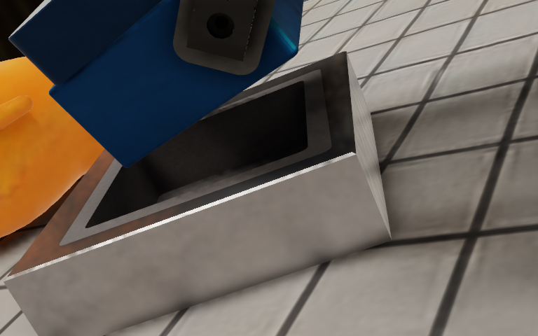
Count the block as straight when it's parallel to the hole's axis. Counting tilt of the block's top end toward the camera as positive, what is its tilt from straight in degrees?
3°
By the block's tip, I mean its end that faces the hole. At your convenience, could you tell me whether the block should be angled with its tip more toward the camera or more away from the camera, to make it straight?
Toward
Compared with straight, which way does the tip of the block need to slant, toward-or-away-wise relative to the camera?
Toward the camera
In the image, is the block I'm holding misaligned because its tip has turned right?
Yes
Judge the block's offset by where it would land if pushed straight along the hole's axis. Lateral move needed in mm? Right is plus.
-15.6 mm
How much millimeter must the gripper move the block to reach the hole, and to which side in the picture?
15.6 mm to the left
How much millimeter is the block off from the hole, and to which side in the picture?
15.6 mm to the right
